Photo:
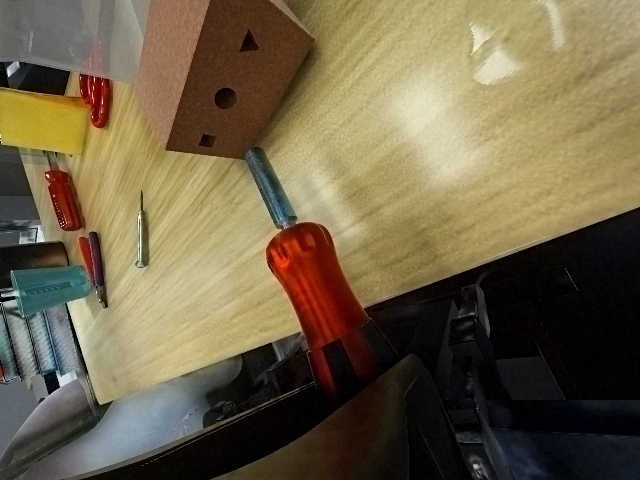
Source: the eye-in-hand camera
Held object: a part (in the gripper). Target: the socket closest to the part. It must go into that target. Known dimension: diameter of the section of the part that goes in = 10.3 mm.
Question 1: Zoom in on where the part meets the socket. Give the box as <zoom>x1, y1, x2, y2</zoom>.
<zoom>140, 40, 330, 230</zoom>
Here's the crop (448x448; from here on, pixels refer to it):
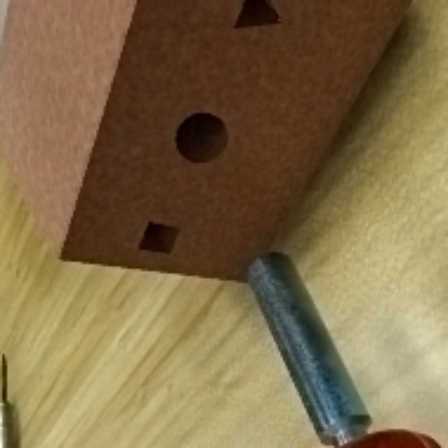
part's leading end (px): (270, 270)
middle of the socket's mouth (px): (202, 138)
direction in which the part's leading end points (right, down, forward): [-0.43, -0.85, 0.30]
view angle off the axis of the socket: 41°
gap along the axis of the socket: 34 mm
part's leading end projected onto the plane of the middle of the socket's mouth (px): (197, 155)

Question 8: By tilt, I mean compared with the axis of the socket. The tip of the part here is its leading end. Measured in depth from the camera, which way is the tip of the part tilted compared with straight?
Away from the camera

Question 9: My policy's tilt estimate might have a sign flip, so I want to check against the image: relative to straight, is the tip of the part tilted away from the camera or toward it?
The tip is tilted away from the camera.

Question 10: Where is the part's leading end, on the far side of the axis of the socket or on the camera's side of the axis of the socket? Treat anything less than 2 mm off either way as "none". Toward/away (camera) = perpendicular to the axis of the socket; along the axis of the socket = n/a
far side

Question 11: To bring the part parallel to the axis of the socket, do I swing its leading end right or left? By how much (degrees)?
left, 6°
